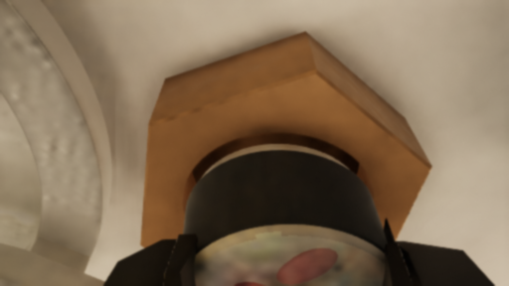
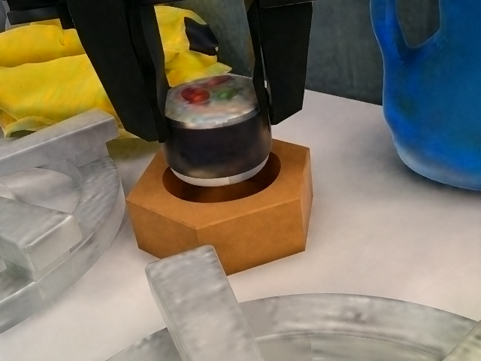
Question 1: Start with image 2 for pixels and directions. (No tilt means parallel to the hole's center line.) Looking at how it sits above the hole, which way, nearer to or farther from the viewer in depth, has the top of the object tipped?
Toward the viewer
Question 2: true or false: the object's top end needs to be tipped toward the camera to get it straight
false
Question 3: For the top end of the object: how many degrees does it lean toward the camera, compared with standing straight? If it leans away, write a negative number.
+4°
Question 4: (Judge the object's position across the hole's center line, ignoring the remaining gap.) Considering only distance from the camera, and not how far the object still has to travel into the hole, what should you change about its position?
Move it closer to the camera
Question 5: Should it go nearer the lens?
Yes
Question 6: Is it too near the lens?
No
